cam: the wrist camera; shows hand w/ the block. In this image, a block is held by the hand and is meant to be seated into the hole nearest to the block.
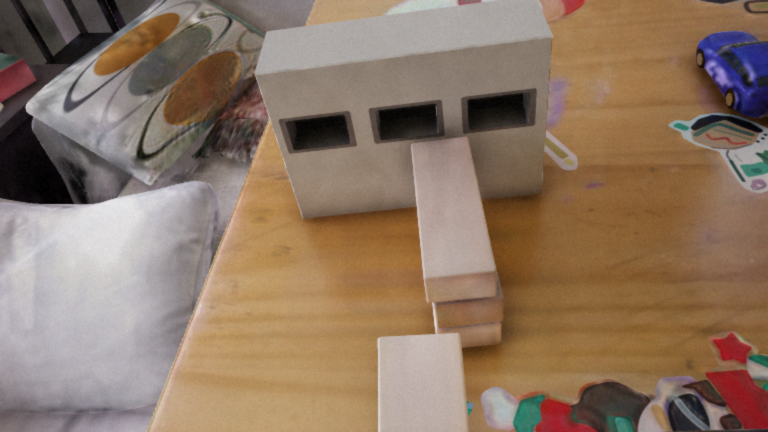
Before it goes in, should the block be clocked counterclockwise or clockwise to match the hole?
counterclockwise
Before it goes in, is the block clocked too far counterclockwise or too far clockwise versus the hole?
clockwise
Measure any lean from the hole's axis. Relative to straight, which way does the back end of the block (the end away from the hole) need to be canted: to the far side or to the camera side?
Camera side
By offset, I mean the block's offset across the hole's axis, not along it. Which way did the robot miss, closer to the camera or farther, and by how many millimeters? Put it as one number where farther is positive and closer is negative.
+6.4 mm
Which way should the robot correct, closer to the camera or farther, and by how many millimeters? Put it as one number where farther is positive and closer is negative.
-6.4 mm
